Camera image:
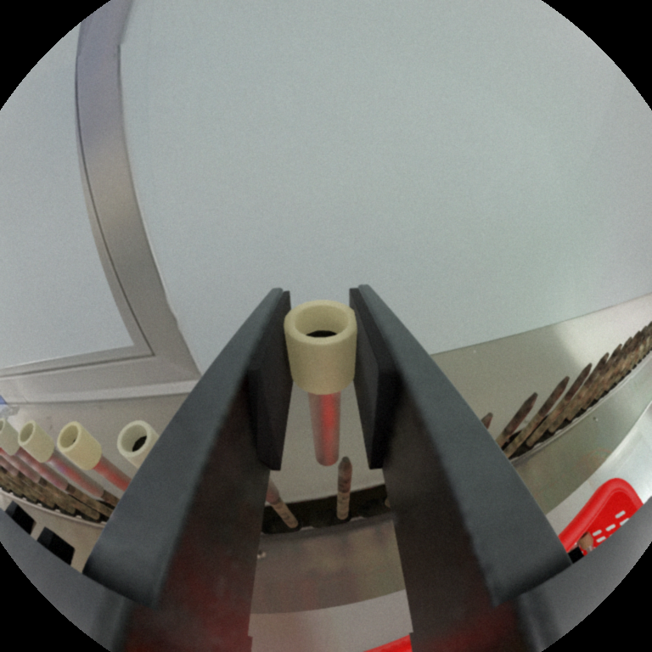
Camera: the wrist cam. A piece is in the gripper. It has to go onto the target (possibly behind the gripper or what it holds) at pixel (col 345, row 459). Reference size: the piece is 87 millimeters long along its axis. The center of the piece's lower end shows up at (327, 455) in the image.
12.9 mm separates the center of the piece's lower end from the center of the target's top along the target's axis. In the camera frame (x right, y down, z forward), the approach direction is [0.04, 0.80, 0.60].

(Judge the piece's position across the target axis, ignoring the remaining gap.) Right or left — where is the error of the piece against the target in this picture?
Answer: Left
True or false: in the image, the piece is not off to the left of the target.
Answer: False
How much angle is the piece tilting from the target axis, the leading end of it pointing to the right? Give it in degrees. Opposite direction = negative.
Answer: -1
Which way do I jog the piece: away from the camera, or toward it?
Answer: away
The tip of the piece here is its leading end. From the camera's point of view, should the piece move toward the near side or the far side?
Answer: Toward the far side.
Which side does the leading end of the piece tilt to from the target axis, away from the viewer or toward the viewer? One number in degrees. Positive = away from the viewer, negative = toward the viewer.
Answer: 0
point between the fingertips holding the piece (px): (322, 326)
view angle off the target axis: 25 deg
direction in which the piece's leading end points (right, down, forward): [0.02, 0.80, 0.60]
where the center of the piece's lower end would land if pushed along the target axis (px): (328, 465)
